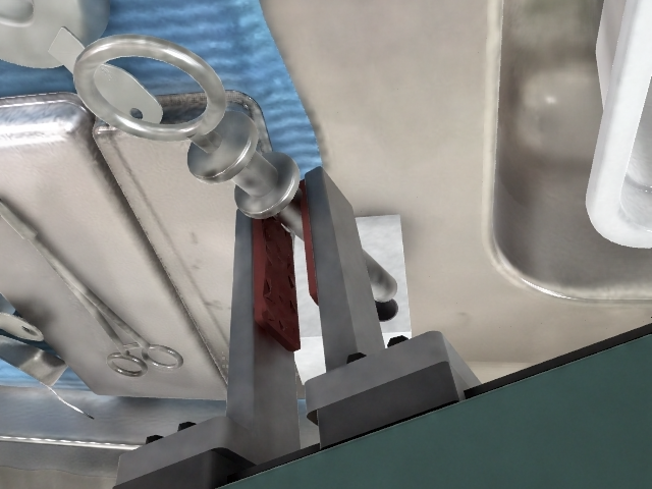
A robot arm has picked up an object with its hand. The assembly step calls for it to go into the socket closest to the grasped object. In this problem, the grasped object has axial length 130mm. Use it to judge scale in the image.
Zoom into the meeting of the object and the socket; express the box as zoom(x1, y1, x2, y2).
zoom(310, 210, 450, 350)
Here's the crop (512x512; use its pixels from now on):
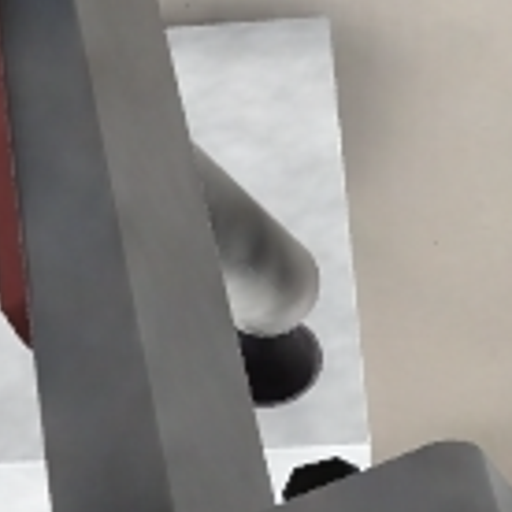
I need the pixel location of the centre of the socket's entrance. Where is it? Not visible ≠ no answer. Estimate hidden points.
(261, 359)
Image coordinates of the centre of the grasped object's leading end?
(277, 292)
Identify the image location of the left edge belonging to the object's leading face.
(230, 303)
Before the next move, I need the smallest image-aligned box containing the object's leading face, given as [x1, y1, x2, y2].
[230, 245, 326, 340]
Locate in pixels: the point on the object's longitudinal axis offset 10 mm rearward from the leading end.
(234, 256)
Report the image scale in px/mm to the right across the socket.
9.6
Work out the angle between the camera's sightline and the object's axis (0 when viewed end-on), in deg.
31°
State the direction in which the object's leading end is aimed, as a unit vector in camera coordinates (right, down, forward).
[0.48, 0.40, 0.78]
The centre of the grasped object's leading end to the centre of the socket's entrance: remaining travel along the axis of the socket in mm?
18.6 mm
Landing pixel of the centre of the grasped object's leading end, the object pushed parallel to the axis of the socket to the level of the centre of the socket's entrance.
(285, 401)
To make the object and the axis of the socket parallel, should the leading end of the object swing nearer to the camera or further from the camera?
Nearer
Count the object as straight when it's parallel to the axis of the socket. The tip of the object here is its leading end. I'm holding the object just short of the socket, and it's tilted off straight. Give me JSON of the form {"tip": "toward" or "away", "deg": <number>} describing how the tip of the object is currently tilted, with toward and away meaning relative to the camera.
{"tip": "away", "deg": 14}
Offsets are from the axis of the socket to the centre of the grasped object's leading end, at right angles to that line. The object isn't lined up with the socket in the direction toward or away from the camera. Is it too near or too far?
Too near
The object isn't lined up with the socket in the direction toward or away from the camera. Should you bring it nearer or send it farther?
Farther
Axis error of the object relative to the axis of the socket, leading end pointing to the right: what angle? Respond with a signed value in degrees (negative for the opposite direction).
22
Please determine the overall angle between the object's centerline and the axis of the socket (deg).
26°
